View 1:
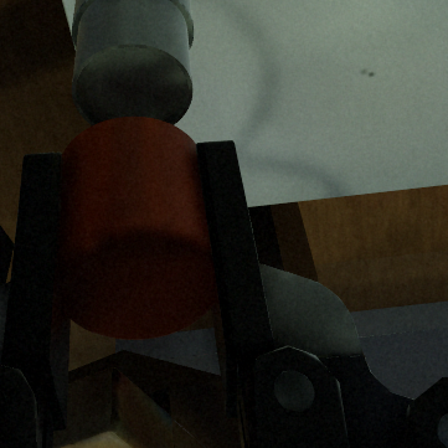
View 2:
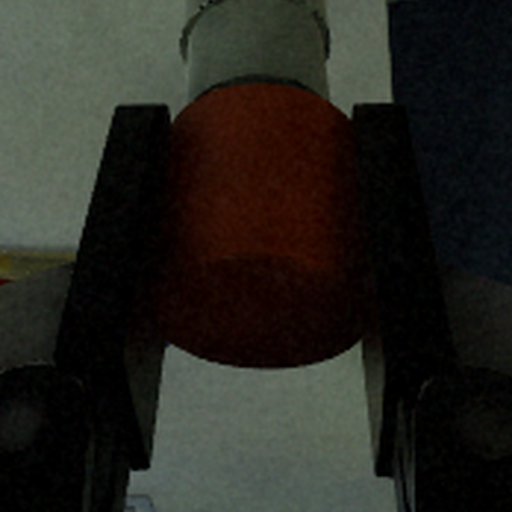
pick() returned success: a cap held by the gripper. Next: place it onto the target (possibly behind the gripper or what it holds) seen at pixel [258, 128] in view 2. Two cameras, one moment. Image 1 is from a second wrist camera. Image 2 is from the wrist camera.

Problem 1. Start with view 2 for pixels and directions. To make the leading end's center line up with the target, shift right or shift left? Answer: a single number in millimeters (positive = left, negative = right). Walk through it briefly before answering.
Leading end at (262, 150), target at (258, 128)
Gap along the axis ≈ 12.1 mm
Pushed straight on, it lands at (260, 89)
Its miss has a component of 3.7 px right
Scale that way ≈ 6.39 px/mm
Offset = 3.7 / 6.39 = 0.6 mm
Answer: +0.6

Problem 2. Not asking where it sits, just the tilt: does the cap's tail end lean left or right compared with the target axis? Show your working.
Leading end at (262, 150)
20 mm back along its center line: (259, 279)
If it were straight, that would be at (267, 276)
The difference has a component of 8.7 px left
At about 8.22 px/mm, that's 8.7 / 8.22 = 1.1 mm
Its tail end leans asin(1.1 / 20) = 3° that way, so its leading end points right
Answer: left

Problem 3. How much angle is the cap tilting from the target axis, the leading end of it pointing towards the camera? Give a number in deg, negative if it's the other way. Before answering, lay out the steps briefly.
If it were straight, the cap would be seen about 49° from end-on
It's seen about 51° from end-on
Its tail end leans 51 - 49 = 2° farther from the camera, so its leading end points closer to the camera
Answer: +2

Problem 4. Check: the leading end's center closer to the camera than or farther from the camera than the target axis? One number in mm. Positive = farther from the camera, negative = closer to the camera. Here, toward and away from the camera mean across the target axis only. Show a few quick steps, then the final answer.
View 2: leading end at (262, 150), target at (258, 128)
View 1: leading end at (131, 171), target at (132, 92)
Let g be the gap along the axis, d the offset away from view 2's camera, and s the offset to the right in view 2
s ≈ 0.6 mm
In view 2 it looks 3.0 mm out along the axis: 0.74 g + 0.67 d = 3.0
In view 1 it looks 14.6 mm out along the axis: 0.65 g - 0.76 d + 0.05 s = 14.6
Solving: g = 12.1 mm, d = -8.9 mm
Answer: -8.9
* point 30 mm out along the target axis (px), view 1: (131, 216)
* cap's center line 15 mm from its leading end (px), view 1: (135, 236)
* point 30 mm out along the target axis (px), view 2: (264, 300)
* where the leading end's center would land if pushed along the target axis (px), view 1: (131, 126)
